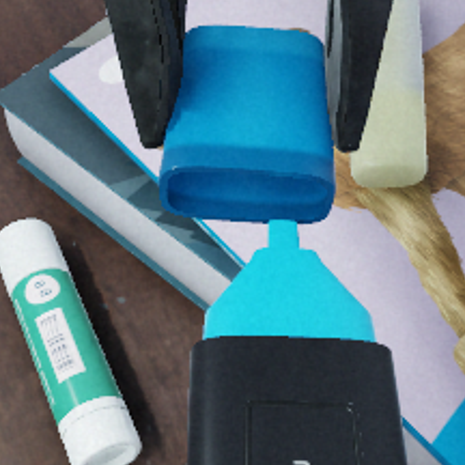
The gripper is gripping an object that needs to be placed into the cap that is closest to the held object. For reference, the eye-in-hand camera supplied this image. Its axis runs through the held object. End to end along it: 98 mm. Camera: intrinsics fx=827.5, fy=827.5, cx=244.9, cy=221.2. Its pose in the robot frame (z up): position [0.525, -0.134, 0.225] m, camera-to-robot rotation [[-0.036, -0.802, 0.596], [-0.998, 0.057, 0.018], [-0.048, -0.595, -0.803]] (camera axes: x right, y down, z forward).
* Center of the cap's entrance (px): [246, 196]
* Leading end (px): [282, 221]
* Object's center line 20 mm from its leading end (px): [287, 330]
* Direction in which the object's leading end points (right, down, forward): [-0.01, -0.76, 0.65]
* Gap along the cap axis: 1.9 mm
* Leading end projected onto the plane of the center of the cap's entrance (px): [282, 211]
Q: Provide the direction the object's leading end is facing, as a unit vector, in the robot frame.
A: [1.00, -0.02, -0.07]
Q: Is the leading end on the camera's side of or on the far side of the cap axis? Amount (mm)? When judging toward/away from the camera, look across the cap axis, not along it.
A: 3.5 mm to the far side
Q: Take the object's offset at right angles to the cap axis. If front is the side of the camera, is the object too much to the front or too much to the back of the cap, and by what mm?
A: Too much to the back, 3.5 mm.
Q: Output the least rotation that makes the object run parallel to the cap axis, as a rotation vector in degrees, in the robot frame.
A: [0, -5, -3]
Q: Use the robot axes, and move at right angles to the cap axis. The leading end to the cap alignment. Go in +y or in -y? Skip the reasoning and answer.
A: +y
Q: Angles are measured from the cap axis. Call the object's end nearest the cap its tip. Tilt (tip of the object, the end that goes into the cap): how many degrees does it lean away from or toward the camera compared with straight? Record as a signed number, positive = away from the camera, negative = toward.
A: 5°
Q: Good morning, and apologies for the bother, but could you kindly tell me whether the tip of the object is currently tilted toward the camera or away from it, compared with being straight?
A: Away
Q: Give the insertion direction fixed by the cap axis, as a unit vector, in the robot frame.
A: [1.00, -0.07, 0.02]
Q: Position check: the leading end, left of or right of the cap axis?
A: Right
